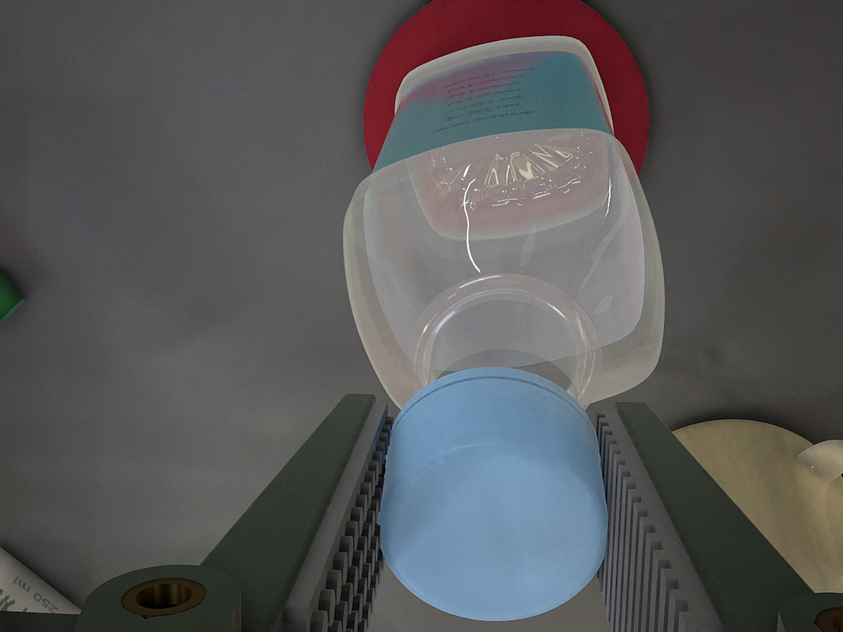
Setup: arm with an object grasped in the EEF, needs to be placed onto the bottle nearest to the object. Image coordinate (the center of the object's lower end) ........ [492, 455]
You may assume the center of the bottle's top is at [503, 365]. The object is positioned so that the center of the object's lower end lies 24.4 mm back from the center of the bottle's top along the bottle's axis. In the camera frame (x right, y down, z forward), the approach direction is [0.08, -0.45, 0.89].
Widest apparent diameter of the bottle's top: 197 px
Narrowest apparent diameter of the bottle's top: 171 px
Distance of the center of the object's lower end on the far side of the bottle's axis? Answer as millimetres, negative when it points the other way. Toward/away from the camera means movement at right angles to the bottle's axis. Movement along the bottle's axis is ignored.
1.7
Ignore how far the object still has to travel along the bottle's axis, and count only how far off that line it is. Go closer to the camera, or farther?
Closer.
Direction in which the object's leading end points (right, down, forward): [0.07, -0.47, 0.88]
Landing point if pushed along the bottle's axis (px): [494, 373]
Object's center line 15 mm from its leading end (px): [492, 521]
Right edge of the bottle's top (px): [603, 367]
